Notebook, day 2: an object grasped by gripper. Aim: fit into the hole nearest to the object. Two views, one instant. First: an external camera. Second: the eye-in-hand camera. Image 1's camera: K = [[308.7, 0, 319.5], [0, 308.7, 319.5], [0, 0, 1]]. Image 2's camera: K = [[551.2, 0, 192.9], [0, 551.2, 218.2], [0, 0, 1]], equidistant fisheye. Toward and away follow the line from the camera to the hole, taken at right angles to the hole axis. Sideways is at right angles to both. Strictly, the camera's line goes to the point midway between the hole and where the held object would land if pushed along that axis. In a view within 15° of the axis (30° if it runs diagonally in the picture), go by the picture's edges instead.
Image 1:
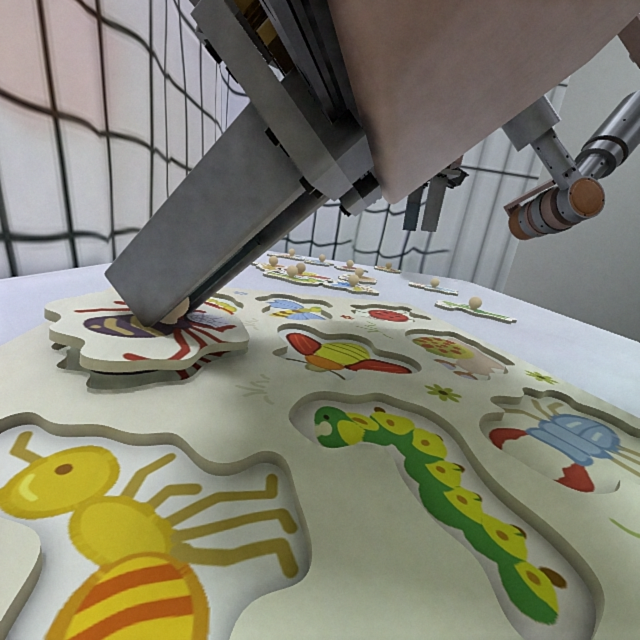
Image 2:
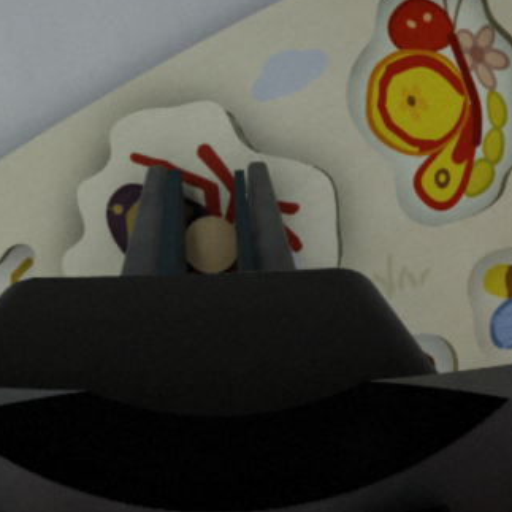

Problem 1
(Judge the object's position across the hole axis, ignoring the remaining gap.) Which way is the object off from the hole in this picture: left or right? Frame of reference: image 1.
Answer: left

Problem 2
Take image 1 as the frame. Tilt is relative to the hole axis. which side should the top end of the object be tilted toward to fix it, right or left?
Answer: left

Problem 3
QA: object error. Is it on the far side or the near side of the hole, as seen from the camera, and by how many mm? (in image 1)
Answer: Near side, 3.7 mm

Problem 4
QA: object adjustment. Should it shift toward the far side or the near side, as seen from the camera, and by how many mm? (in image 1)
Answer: Far side, 3.7 mm

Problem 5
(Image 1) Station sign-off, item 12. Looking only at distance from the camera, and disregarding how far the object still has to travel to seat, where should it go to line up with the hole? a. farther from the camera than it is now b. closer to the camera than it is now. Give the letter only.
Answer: a

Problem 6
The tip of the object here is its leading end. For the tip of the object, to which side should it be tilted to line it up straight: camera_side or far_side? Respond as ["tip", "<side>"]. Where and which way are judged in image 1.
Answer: ["tip", "camera_side"]
